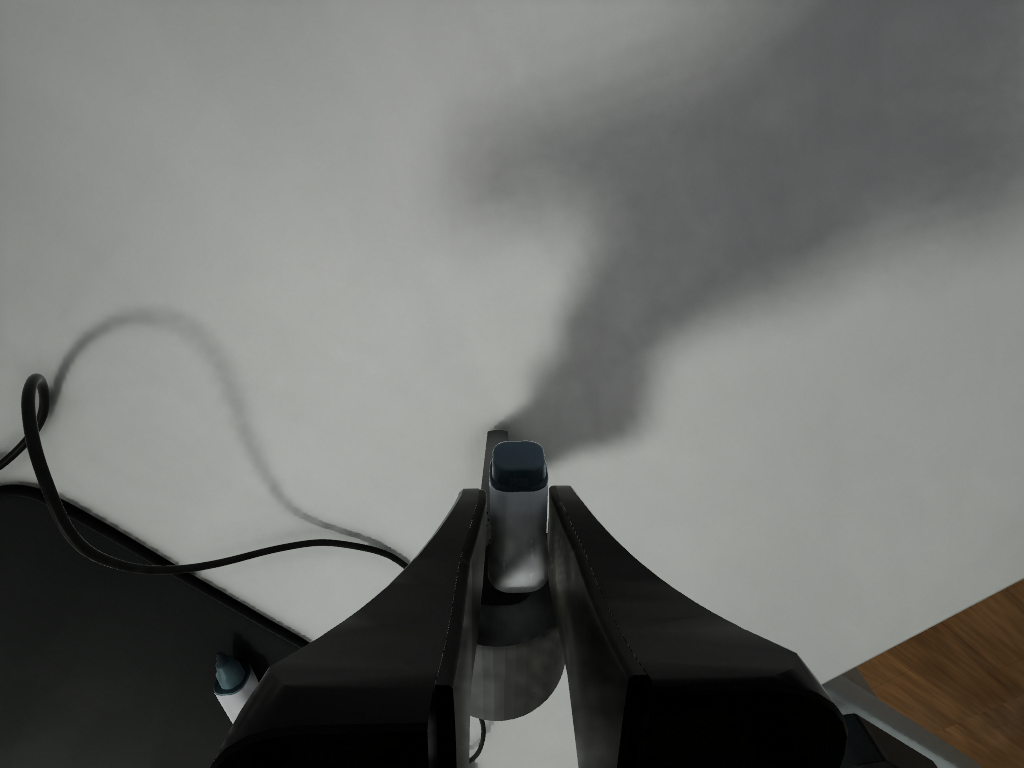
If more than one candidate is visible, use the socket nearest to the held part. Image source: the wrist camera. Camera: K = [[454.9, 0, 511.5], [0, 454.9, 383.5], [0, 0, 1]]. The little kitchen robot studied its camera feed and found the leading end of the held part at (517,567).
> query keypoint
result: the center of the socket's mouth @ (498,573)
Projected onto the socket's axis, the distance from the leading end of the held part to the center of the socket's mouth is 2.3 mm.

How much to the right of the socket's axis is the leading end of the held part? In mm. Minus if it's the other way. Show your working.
Leading end at (517,567), socket at (498,573)
Gap along the axis ≈ 2.3 mm
Pushed straight in, it lands at (517,573)
Its miss has a component of 19.0 px right
Scale that way ≈ 3.8 px/mm
Offset = 19.0 / 3.8 = 5.0 mm
Answer: 5.0

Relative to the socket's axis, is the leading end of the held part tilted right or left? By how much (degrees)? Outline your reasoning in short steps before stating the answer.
Leading end at (517,567)
30 mm back along its center line: (518,475)
If it were straight, that would be at (521,478)
The difference has a component of 2.5 px left
At about 4.34 px/mm, that's 2.5 / 4.34 = 0.6 mm
Its tail end leans asin(0.6 / 30) = 1° that way, so its leading end points right
Answer: 1° right

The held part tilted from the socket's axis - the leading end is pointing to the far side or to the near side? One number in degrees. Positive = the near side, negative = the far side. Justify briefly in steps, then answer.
If it were straight, the held part would be seen about 39° from end-on
It's seen about 41° from end-on
Its tail end leans 41 - 39 = 2° to the far side, so its leading end points to the near side
Answer: 2
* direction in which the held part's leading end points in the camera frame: [0.00, 0.89, 0.45]
